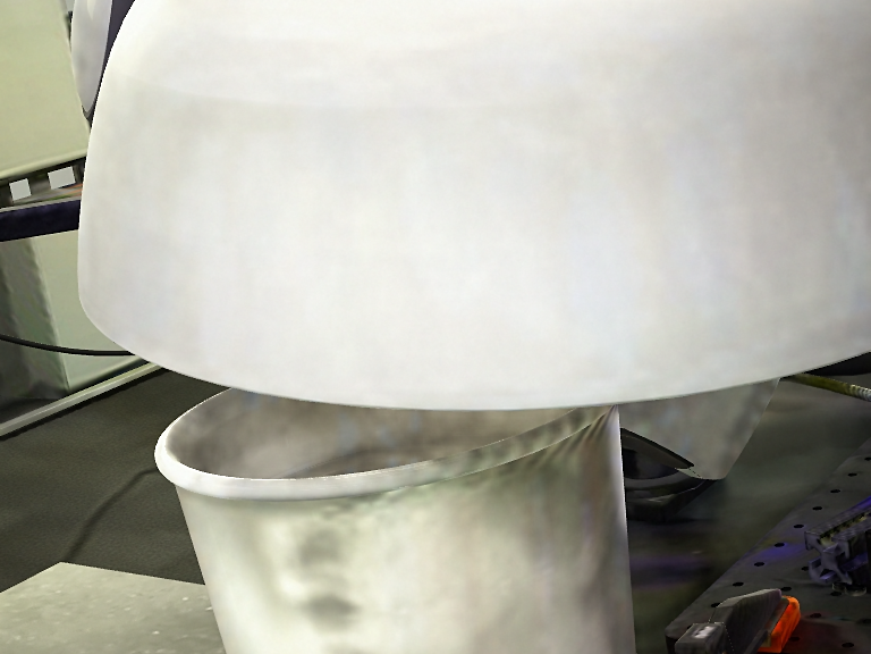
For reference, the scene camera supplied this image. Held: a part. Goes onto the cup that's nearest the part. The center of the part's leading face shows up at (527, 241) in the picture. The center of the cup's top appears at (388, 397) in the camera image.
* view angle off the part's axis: 73 degrees

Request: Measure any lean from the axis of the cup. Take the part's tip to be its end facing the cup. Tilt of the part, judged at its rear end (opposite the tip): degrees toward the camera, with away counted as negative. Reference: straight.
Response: 6°

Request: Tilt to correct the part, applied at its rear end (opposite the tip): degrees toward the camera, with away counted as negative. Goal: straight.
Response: -6°
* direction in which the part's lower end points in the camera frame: [0.06, 0.94, 0.34]

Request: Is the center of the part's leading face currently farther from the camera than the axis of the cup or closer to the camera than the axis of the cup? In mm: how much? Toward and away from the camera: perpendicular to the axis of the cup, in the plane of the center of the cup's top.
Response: farther, 9.1 mm
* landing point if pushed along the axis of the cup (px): (546, 358)
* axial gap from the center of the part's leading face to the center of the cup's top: 23.7 mm

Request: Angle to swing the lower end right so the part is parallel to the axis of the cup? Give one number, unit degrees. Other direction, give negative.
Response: +6
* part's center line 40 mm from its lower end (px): (518, 35)
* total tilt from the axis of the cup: 9 degrees
